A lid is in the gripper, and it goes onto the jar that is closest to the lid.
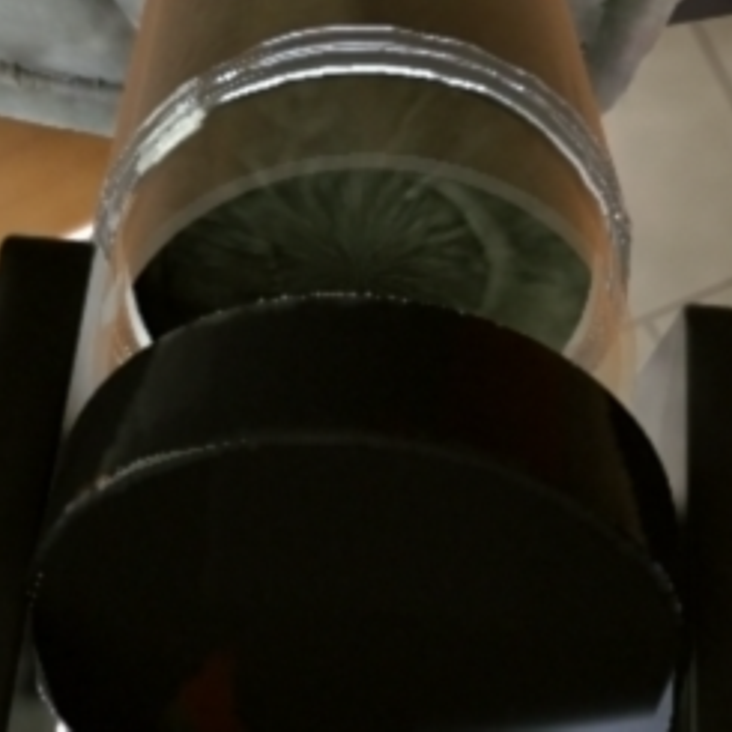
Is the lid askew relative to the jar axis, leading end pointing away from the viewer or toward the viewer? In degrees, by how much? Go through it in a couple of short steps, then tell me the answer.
Leading end at [362, 524]
10 mm back along its center line: [352, 642]
If it were straight, that would be at [365, 637]
The difference has a component of 6.0 px away from the viewer
At about 10.21 px/mm, that's 6.0 / 10.21 = 0.6 mm
Its back end leans asin(0.6 / 10) = 3° that way, so its leading end points toward the viewer
So: 3 deg toward
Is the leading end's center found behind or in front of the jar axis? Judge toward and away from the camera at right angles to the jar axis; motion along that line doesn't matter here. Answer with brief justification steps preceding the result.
Leading end at [362, 524], jar at [364, 381]
Gap along the axis ≈ 5.2 mm
Pushed straight on, it lands at [361, 472]
Its miss has a component of 90.2 px away from the viewer
Scale that way ≈ 10.08 px/mm
Offset = 90.2 / 10.08 = 8.9 mm
So: Behind
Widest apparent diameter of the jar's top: 548 px
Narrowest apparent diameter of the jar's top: 422 px
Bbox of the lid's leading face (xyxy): [59, 292, 674, 713]
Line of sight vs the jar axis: 41 deg
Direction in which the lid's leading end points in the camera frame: [0.08, -0.52, 0.85]
